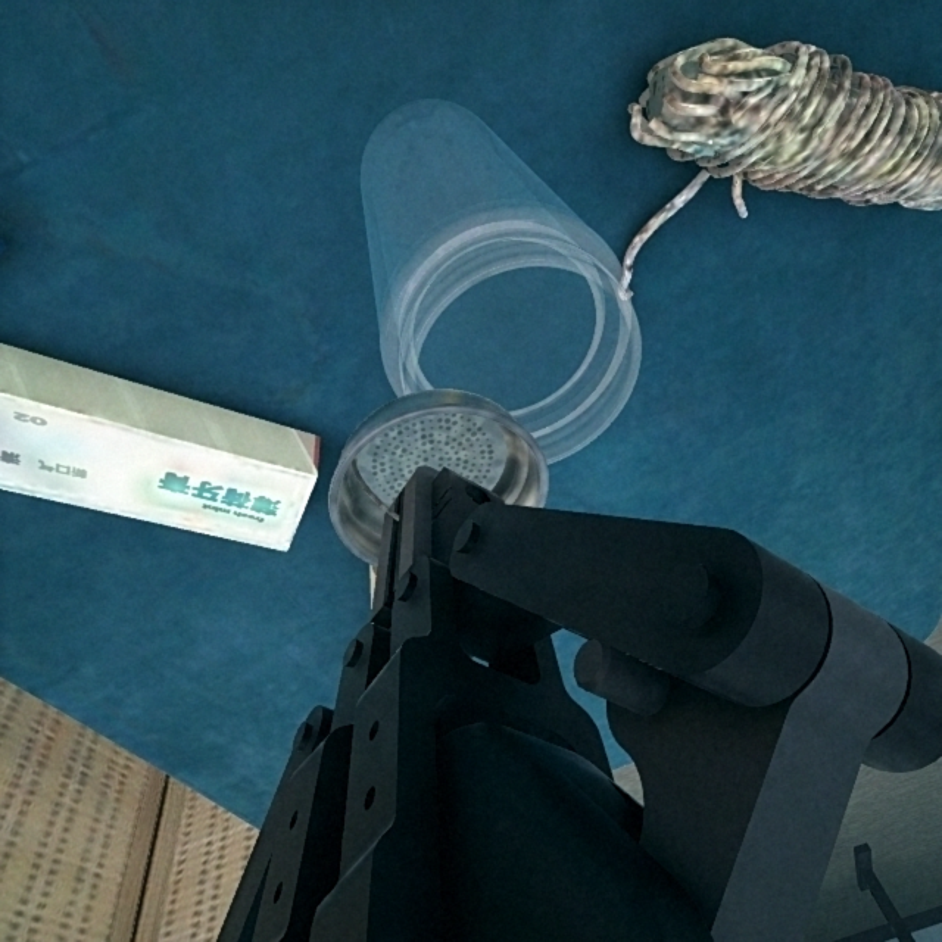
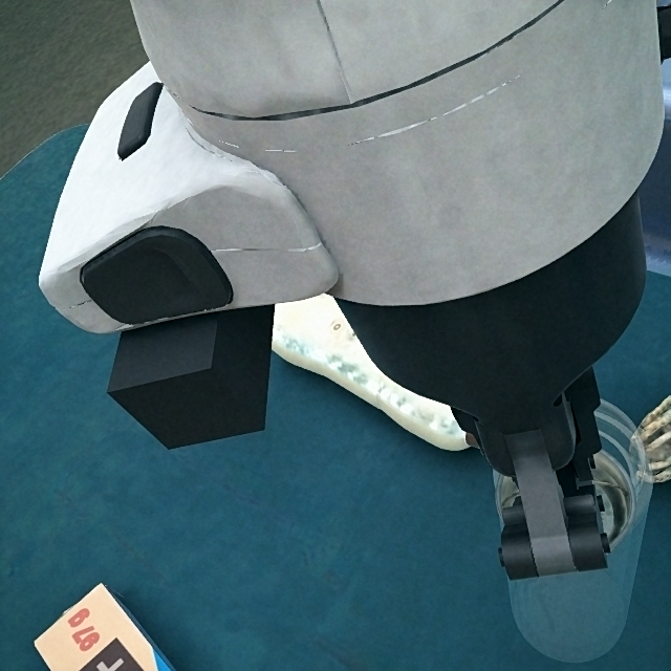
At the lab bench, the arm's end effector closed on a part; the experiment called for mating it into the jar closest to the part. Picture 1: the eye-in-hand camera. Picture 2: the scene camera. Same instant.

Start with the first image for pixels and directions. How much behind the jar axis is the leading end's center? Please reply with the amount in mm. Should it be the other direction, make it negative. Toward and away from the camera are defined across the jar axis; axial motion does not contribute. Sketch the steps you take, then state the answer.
The first image: leading end at [433, 462], jar at [526, 376]
The second image: leading end at [563, 513], jar at [571, 449]
Let g be the gap along the axis, d the offset away from the first image's camera, and s the offset to the right in the first image
s ≈ -28.2 mm
In the first image it looks 8.8 mm out along the axis: 0.54 g + 0.83 d + 0.14 s = 8.8
In the second image it looks -25.3 mm out along the axis: 0.5 g - 0.43 d + 0.75 s = -25.3
Solving: g = 3.1 mm, d = 13.3 mm
Answer: +13.3
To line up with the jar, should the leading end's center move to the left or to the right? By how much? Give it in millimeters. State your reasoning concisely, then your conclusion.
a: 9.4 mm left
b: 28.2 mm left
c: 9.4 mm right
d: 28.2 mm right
Leading end at [433, 462], jar at [526, 376]
Gap along the axis ≈ 3.2 mm
Pushed straight in, it lands at [431, 454]
Its miss has a component of 114.0 px to the left
Scale that way ≈ 4.04 px/mm
Offset = 114.0 / 4.04 = 28.2 mm
Answer: d
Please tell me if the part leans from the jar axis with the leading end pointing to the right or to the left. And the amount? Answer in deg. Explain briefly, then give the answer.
Leading end at [433, 462]
10 mm back along its center line: [439, 486]
If it were straight, that would be at [438, 486]
The difference has a component of 0.6 px to the right
At about 4.18 px/mm, that's 0.6 / 4.18 = 0.1 mm
Its tail end leans asin(0.1 / 10) = 1° that way, so its leading end points to the left
Answer: 1° left
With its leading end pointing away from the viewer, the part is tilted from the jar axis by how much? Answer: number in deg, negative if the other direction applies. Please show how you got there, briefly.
Leading end at [433, 462]
10 mm back along its center line: [439, 486]
If it were straight, that would be at [438, 486]
The difference has a component of 0.3 px away from the viewer
At about 3.26 px/mm, that's 0.3 / 3.26 = 0.1 mm
Its tail end leans asin(0.1 / 10) = 1° that way, so its leading end points toward the viewer
Answer: -1
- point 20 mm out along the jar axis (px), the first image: [547, 421]
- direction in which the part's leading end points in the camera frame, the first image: [-0.18, -0.61, 0.77]
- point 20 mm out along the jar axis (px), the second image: [571, 424]
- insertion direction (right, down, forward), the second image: [0.22, 0.61, 0.76]
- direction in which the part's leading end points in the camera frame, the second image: [0.20, 0.62, 0.76]
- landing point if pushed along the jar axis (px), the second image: [563, 516]
